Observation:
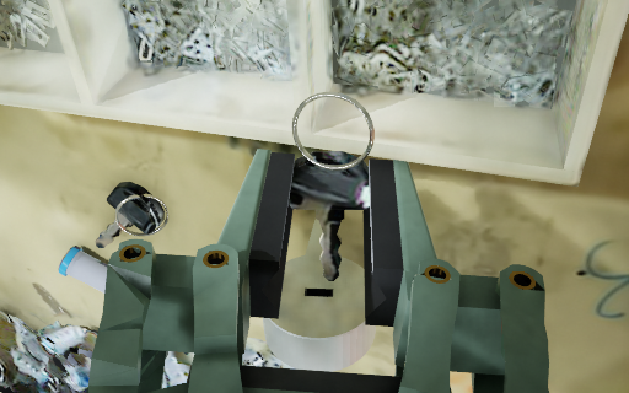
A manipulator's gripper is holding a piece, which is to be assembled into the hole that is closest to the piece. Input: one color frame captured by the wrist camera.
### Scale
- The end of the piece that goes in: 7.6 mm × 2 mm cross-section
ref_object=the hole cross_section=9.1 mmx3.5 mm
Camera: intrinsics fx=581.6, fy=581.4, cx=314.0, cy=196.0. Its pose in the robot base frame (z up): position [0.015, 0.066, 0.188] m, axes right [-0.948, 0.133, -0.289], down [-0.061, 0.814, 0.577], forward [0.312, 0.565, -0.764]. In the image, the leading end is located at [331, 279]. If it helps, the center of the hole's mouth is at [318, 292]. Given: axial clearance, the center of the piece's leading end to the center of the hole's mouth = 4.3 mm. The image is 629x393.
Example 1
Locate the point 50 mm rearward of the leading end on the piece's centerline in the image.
[329, 168]

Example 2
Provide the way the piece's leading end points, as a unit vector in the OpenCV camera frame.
[0.03, 0.78, 0.62]

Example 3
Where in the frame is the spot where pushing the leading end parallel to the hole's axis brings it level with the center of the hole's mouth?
[331, 287]

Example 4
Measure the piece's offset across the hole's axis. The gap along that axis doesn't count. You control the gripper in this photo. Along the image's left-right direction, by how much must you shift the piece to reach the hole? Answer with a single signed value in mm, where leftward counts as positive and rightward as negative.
+4.6 mm

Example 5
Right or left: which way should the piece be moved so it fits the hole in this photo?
left

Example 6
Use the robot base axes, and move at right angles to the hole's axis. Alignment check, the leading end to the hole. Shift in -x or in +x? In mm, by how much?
+x, 3.7 mm

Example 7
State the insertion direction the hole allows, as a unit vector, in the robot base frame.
[0.11, 0.99, 0.00]

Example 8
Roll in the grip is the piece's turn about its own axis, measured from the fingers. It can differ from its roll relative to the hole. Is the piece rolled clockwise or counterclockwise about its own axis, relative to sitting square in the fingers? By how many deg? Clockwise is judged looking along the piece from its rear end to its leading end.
0°

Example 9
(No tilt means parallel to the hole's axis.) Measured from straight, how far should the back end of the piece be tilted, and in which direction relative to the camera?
2°, away from the camera

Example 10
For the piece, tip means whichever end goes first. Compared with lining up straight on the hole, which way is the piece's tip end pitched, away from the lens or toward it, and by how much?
Away from the lens, 2°

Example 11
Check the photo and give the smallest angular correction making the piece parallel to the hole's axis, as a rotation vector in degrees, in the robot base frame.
[2, 0, 0]

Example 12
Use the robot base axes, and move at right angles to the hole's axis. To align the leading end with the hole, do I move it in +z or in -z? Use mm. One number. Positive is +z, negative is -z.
3.6

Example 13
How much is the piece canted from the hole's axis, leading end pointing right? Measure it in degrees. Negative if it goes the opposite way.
0

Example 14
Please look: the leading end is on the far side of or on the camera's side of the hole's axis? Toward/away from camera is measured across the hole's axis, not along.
far side

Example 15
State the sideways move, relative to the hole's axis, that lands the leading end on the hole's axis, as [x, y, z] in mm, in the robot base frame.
[3.7, -0.4, 3.6]
